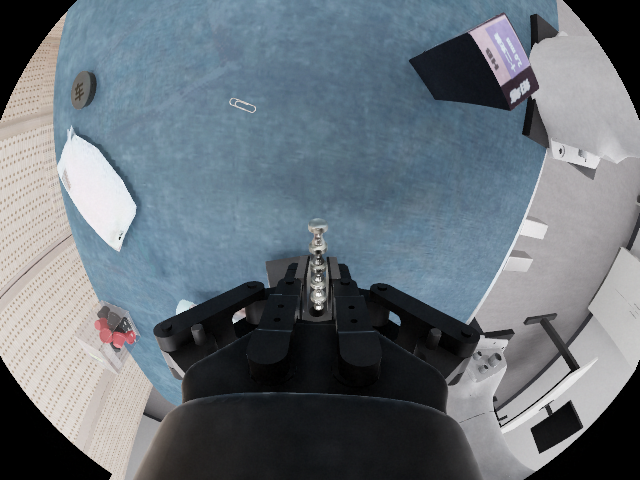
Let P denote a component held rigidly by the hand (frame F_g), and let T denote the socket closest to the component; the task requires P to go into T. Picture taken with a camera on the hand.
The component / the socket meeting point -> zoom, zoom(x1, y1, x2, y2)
zoom(260, 240, 360, 340)
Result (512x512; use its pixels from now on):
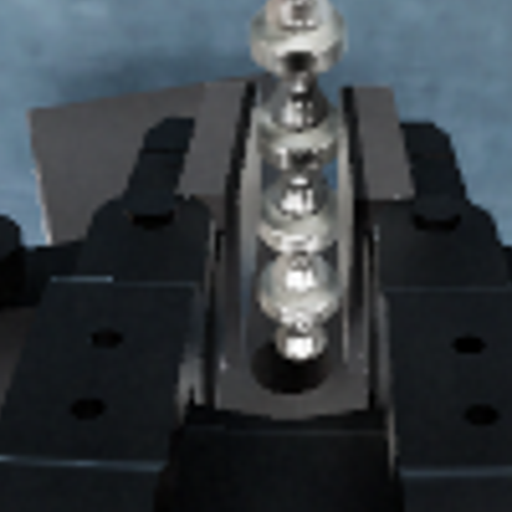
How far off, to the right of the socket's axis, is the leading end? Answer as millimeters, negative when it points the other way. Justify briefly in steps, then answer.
Leading end at [300, 345], socket at [290, 364]
Gap along the axis ≈ 2.7 mm
Pushed straight in, it lands at [300, 357]
Its miss has a component of 10.3 px right
Scale that way ≈ 6.3 px/mm
Offset = 10.3 / 6.3 = 1.6 mm
So: 1.6
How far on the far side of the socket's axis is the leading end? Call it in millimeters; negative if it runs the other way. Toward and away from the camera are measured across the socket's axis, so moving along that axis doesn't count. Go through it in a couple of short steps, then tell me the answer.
Leading end at [300, 345], socket at [290, 364]
Gap along the axis ≈ 2.7 mm
Pushed straight in, it lands at [300, 357]
Its miss has a component of 7.4 px to the far side
Scale that way ≈ 4.46 px/mm
Offset = 7.4 / 4.46 = 1.7 mm
So: 1.7
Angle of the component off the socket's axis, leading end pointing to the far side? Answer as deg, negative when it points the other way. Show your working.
Leading end at [300, 345]
50 mm back along its center line: [298, 103]
If it were straight, that would be at [297, 79]
The difference has a component of 21.9 px to the near side
At about 4.14 px/mm, that's 21.9 / 4.14 = 5.3 mm
Its back end leans asin(5.3 / 50) = 6° that way, so its leading end points to the far side
So: 6
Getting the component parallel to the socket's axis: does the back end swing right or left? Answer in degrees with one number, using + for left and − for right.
0
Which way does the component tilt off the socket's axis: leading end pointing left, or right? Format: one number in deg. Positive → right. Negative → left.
0
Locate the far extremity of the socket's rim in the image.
[290, 336]
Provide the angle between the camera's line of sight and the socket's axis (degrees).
44
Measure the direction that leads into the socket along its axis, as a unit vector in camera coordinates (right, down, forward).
[0.01, 0.88, 0.48]
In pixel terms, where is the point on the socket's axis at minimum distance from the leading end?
[290, 353]
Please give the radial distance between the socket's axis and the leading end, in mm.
2.3
